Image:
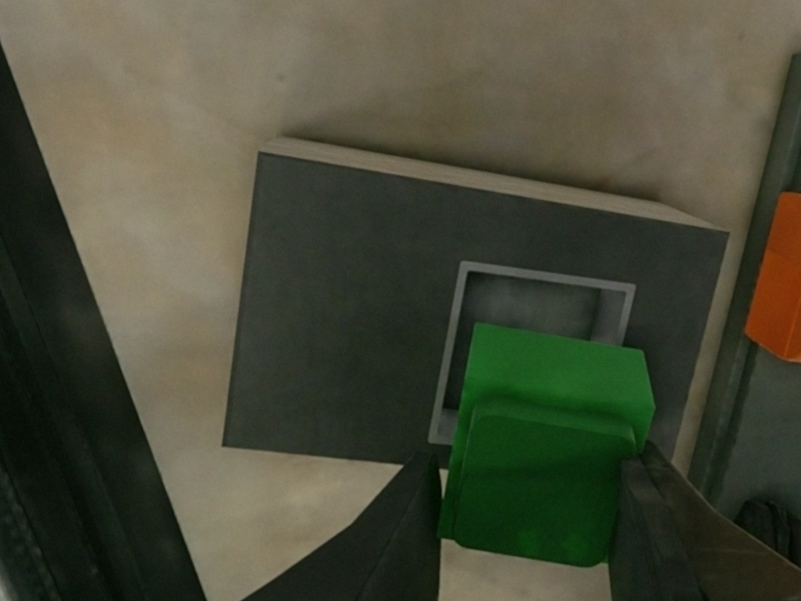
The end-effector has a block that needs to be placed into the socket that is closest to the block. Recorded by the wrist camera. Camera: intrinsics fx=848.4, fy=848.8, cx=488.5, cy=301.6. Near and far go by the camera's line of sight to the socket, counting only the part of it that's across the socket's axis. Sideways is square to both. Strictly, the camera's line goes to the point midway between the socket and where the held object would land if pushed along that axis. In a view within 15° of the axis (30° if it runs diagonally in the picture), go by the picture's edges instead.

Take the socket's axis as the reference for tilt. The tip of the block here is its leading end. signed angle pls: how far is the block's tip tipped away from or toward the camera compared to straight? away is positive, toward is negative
-2.8°

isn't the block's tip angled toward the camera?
yes

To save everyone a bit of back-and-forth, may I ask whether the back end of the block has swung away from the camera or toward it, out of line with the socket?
Away

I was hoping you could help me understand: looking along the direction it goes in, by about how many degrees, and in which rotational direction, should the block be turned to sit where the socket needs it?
1.6° clockwise

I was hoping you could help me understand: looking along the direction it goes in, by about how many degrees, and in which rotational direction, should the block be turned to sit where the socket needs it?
1.6° clockwise

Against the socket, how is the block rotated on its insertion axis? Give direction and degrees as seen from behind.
Anticlockwise 1.6°

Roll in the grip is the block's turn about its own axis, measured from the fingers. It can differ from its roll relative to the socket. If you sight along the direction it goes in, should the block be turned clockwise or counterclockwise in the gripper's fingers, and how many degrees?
Counterclockwise, 13.0 degrees

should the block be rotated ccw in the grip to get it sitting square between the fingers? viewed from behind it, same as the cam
yes

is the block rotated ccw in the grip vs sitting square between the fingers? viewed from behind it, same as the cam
no

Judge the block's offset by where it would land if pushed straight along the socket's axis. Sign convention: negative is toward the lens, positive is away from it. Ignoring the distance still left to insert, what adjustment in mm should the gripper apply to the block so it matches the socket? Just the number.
-5.5

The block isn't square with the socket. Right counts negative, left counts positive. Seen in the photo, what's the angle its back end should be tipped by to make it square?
-14.9°

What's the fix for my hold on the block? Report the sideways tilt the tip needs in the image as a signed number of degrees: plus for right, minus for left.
-14.9°

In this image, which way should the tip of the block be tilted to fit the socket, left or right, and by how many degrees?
Left, 14.9 degrees
